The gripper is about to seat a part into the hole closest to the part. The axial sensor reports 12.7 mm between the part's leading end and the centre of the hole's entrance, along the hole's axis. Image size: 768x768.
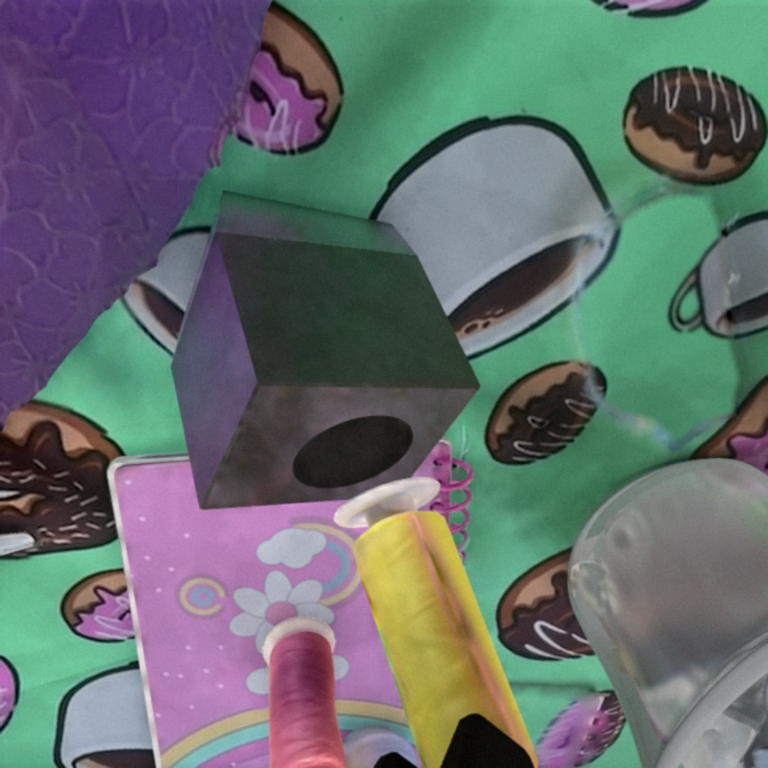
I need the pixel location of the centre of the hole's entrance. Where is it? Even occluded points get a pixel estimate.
[353, 453]
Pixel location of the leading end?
[386, 500]
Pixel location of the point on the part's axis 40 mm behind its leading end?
[456, 698]
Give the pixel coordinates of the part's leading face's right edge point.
[439, 481]
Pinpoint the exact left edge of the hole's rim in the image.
[293, 475]
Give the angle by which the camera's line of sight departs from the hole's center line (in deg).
61 deg
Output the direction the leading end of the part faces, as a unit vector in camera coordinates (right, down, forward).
[-0.32, -0.84, 0.43]
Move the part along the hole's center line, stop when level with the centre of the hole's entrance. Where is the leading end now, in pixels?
[368, 449]
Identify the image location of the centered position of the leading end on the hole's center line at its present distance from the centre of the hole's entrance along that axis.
[371, 504]
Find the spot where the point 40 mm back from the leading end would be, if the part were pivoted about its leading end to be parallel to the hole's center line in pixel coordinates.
[456, 694]
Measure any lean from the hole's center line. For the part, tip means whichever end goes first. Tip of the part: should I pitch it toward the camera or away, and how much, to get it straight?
Away, 8°
